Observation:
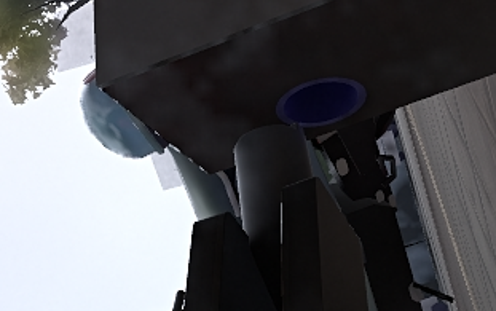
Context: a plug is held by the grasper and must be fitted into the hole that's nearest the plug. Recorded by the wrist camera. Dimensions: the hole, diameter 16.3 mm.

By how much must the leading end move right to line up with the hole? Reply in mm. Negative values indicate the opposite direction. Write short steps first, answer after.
Leading end at (269, 136), hole at (321, 103)
Gap along the axis ≈ 7.4 mm
Pushed straight in, it lands at (264, 104)
Its miss has a component of 56.3 px left
Scale that way ≈ 4.78 px/mm
Offset = 56.3 / 4.78 = 11.8 mm
=> 11.8

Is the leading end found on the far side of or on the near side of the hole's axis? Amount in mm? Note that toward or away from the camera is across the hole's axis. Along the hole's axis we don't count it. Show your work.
Leading end at (269, 136), hole at (321, 103)
Gap along the axis ≈ 7.4 mm
Pushed straight in, it lands at (264, 104)
Its miss has a component of 9.8 px to the near side
Scale that way ≈ 2.41 px/mm
Offset = 9.8 / 2.41 = 4.1 mm
=> near side, 4.1 mm
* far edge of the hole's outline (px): (323, 121)
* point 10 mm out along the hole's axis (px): (330, 144)
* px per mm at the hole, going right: 4.7
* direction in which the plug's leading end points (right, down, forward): [-0.18, -0.78, 0.60]
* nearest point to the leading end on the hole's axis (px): (328, 133)
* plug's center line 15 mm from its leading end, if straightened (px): (281, 205)
